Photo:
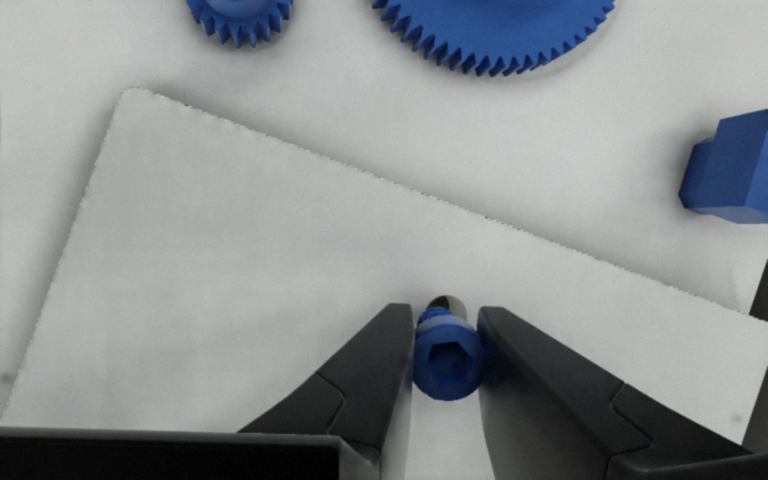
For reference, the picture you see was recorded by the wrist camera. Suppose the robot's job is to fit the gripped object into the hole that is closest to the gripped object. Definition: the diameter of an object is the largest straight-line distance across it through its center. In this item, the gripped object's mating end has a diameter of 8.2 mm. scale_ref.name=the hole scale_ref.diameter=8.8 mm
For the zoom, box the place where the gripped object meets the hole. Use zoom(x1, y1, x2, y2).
zoom(360, 260, 520, 420)
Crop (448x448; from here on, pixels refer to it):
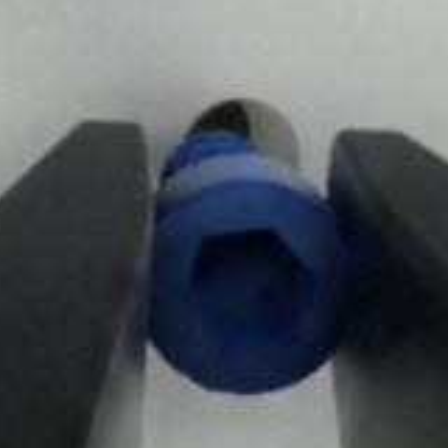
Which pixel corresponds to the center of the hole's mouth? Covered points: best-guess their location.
(240, 159)
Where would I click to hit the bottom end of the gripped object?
(214, 184)
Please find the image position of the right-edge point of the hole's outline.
(299, 158)
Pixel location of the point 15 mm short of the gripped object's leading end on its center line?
(232, 233)
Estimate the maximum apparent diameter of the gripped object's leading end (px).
113
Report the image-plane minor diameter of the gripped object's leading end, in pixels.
109
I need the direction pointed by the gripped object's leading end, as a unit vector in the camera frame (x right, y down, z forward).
[0.01, -0.08, 1.00]
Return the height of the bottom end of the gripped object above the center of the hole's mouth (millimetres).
1.9
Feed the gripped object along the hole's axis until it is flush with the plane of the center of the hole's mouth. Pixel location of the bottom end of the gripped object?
(208, 179)
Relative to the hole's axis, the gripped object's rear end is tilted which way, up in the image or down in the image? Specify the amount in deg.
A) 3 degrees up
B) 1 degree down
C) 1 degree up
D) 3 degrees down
D
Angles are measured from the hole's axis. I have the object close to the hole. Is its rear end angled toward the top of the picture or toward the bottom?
Bottom
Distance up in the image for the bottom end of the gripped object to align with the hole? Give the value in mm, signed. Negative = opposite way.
1.5
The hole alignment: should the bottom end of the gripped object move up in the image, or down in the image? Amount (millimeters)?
1.5 mm up
